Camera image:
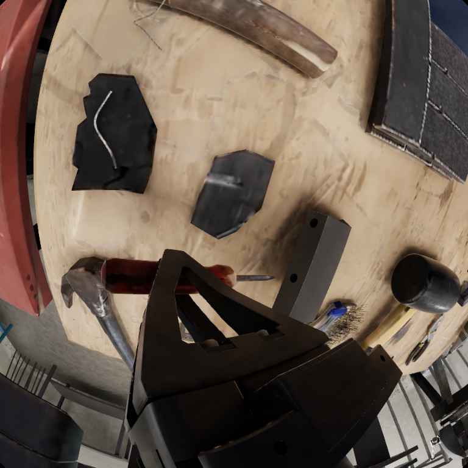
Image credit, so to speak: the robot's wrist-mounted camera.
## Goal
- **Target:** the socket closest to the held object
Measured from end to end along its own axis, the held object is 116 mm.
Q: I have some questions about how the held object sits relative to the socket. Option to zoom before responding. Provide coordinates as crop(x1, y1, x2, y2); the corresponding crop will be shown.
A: crop(220, 210, 320, 310)
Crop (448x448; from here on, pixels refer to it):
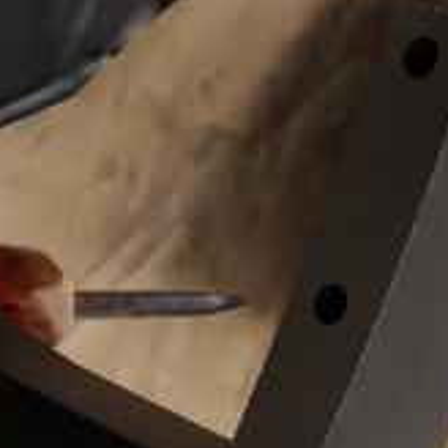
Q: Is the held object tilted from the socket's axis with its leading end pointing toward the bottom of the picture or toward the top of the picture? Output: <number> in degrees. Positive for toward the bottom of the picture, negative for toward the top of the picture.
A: -5
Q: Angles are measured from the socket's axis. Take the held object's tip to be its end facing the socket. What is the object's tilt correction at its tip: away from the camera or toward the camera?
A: The tip needs 2° toward the camera.
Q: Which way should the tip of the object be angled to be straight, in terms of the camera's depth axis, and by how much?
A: Toward the camera, 2°
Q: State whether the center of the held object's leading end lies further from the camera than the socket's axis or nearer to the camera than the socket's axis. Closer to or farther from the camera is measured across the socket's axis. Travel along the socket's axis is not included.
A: Further
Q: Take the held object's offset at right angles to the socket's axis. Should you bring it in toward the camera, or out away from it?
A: In toward the camera
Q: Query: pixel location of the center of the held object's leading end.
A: (243, 301)
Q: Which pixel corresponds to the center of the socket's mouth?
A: (330, 304)
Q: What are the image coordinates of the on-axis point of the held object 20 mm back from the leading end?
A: (155, 303)
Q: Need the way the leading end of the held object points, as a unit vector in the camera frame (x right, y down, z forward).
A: [0.79, 0.11, 0.60]
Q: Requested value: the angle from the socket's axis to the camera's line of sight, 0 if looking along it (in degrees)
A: 39°
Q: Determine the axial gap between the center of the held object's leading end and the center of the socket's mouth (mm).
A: 14 mm
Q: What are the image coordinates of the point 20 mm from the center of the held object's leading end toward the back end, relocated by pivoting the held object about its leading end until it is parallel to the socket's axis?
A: (152, 292)
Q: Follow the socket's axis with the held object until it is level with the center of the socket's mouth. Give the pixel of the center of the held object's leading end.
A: (297, 306)
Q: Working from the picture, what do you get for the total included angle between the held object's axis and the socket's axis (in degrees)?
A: 5°
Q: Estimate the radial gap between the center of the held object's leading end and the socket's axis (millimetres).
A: 7 mm
